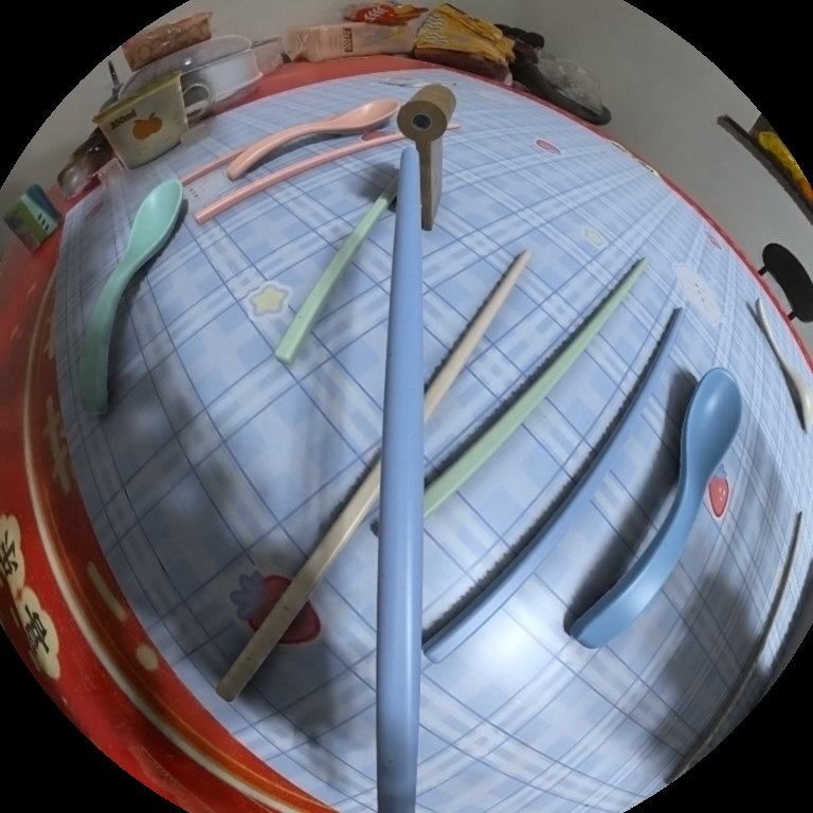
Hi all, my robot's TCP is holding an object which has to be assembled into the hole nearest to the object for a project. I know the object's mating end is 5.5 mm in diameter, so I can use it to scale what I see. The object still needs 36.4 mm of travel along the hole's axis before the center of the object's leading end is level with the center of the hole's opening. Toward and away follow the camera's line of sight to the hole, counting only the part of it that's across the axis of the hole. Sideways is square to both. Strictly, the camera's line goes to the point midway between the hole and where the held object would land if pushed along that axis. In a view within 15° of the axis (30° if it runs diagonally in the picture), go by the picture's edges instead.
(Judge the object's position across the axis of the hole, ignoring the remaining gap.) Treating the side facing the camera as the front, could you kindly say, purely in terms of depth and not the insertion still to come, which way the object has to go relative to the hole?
Toward the back
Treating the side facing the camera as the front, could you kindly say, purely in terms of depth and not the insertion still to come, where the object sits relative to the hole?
In front of it
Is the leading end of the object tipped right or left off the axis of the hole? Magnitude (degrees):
Left, 11°
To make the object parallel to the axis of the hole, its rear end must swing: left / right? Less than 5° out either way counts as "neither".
Left
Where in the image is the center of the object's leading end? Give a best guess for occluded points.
[410, 148]
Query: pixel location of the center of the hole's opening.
[421, 122]
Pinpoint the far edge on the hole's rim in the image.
[417, 128]
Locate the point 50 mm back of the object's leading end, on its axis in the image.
[407, 253]
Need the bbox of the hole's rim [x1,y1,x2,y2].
[412, 114, 430, 129]
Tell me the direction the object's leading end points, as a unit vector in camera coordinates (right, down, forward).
[0.02, -0.95, 0.32]
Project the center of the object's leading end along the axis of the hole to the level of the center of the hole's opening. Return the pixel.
[429, 118]
